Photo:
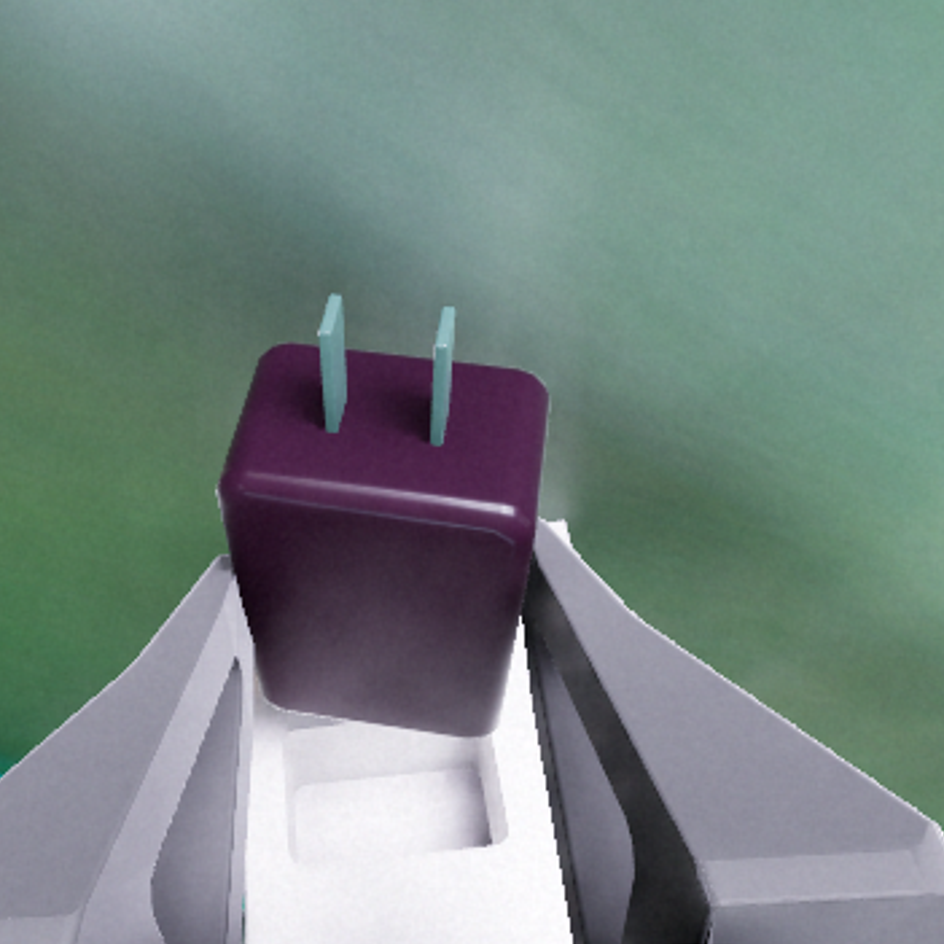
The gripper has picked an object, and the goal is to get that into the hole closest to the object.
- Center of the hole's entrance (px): (392, 785)
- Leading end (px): (389, 662)
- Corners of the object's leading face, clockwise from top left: (301, 586), (503, 614), (486, 746), (269, 712)
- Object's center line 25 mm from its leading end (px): (388, 579)
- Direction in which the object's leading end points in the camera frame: [0.02, 0.56, 0.83]
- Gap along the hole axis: 27.4 mm
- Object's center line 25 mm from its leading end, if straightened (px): (387, 579)
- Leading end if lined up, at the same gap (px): (390, 718)
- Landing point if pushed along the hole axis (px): (391, 733)
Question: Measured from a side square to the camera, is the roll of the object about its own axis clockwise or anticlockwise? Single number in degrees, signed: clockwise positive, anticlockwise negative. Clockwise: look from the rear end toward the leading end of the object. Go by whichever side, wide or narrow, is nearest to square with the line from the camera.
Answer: 10
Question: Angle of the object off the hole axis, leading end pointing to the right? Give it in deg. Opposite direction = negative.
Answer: -1
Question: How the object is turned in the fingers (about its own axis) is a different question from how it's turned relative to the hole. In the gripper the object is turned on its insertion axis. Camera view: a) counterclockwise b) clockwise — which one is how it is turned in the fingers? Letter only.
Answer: b
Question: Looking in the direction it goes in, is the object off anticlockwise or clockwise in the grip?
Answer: clockwise
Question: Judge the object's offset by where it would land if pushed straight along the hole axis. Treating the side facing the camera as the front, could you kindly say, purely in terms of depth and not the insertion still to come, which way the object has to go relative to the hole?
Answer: Toward the front
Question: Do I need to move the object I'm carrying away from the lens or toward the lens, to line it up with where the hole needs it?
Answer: I need to move it toward the lens.
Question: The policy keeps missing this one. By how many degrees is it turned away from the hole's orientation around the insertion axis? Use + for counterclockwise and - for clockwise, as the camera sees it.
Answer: -16°
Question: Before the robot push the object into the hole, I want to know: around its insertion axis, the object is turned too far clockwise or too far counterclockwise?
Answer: Too far clockwise
